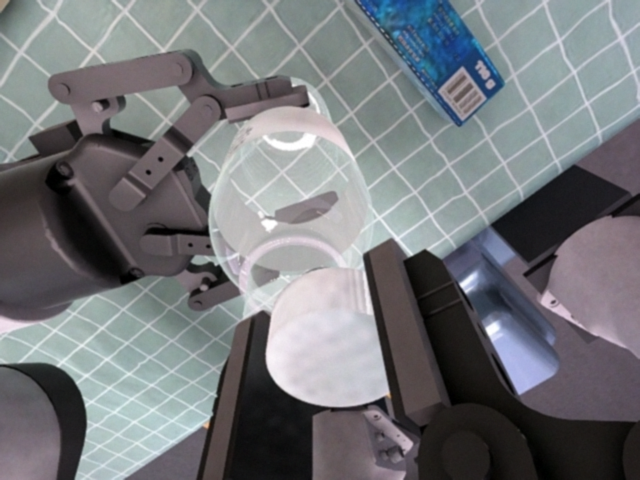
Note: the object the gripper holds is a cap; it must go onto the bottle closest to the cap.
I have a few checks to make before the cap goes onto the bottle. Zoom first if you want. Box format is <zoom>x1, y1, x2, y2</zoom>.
<zoom>120, 120, 460, 460</zoom>
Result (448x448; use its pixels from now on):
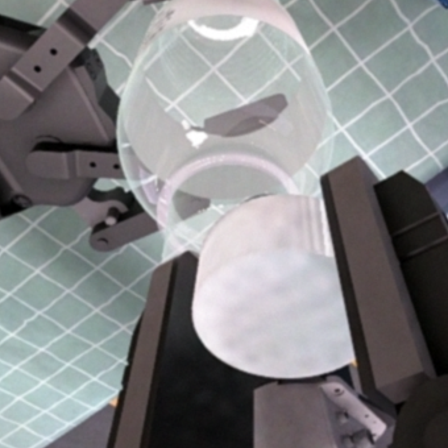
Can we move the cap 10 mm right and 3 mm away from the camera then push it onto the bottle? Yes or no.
No. That move goes the wrong way. Swing the cap's rear end 5° right, pivoting on its leading end. Shift the cap 10 mm left and 3 mm away from the camera. Then slide it straight on.
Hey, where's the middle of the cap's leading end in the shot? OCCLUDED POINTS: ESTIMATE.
[285, 260]
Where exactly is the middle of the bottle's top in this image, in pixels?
[232, 260]
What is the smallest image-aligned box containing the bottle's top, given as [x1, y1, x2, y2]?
[161, 205, 301, 307]
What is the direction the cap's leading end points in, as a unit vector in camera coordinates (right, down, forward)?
[0.02, -0.55, 0.84]
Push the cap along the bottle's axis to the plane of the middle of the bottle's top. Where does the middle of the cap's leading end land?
[283, 244]
